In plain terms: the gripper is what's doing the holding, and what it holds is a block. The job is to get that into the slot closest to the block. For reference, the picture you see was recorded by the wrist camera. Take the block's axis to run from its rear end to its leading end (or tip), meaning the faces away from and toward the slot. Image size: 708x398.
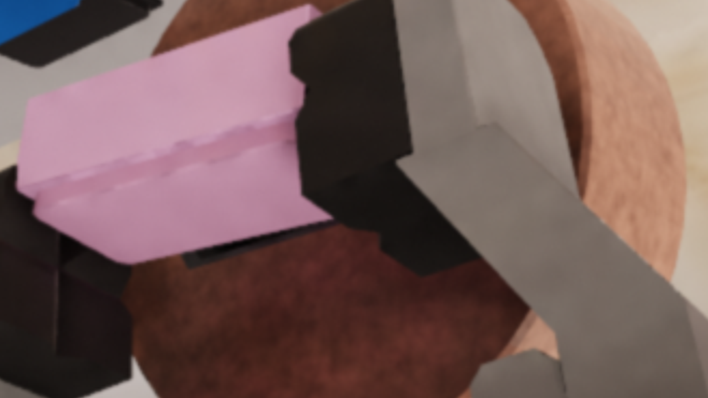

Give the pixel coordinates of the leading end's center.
(258, 187)
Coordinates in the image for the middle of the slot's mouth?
(311, 163)
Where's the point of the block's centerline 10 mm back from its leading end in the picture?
(192, 142)
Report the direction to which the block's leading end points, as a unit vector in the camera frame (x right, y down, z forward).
[0.60, 0.42, 0.69]
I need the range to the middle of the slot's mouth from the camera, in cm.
13.2 cm
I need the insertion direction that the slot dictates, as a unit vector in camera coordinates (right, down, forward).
[0.65, 0.25, 0.71]
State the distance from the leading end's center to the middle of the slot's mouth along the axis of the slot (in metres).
0.009
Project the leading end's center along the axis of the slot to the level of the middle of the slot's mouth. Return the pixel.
(318, 208)
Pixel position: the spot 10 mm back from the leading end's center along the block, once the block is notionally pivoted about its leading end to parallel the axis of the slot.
(186, 160)
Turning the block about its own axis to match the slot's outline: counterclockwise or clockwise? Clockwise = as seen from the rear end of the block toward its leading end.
counterclockwise
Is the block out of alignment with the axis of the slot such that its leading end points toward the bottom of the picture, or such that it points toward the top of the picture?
down
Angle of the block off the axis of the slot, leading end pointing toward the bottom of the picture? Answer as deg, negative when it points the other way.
10
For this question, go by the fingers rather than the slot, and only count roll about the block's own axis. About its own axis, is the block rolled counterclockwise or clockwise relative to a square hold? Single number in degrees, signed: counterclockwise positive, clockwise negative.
-9
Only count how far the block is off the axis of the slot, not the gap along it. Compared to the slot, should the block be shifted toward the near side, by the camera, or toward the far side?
Toward the far side, 3 mm.
